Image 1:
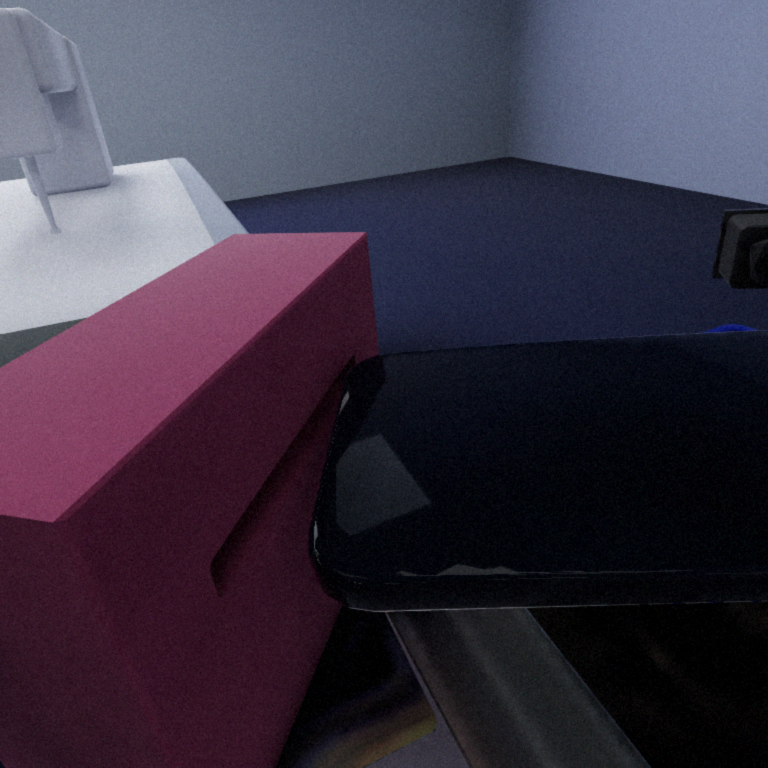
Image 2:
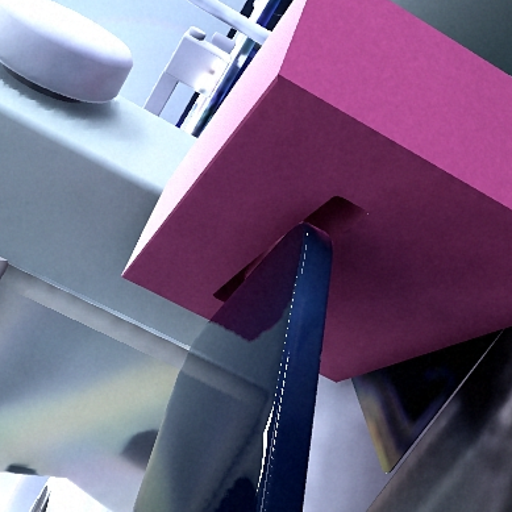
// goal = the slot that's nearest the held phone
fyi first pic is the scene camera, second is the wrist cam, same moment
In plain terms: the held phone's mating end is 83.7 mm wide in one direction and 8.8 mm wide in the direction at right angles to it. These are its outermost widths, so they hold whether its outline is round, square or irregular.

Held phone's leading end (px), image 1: (330, 452)
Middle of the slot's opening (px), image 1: (302, 448)
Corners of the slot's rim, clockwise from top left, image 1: (354, 352), (358, 382), (220, 602), (207, 562)
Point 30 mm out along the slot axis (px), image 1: (421, 460)
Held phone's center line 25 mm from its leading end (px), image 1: (438, 447)
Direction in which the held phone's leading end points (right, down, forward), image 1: [-0.99, 0.06, 0.10]
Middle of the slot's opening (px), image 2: (275, 261)
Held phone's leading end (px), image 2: (251, 288)
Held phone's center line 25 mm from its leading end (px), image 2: (233, 364)
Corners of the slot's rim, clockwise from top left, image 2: (209, 294), (335, 193), (371, 213), (234, 307)
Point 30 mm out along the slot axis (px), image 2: (247, 356)
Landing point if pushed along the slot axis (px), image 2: (260, 261)
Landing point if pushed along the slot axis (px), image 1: (293, 448)

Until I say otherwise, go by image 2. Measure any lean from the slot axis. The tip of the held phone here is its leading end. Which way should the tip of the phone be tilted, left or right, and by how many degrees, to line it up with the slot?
Right, 3 degrees

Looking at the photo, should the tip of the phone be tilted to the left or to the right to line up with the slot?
To the right.

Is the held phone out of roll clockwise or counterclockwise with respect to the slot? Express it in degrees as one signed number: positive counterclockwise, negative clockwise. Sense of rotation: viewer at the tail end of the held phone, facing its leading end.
1

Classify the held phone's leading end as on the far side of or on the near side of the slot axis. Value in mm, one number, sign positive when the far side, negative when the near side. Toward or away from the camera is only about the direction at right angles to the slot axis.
3.2

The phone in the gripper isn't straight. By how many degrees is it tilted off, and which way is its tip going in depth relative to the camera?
12°, tip away from the camera
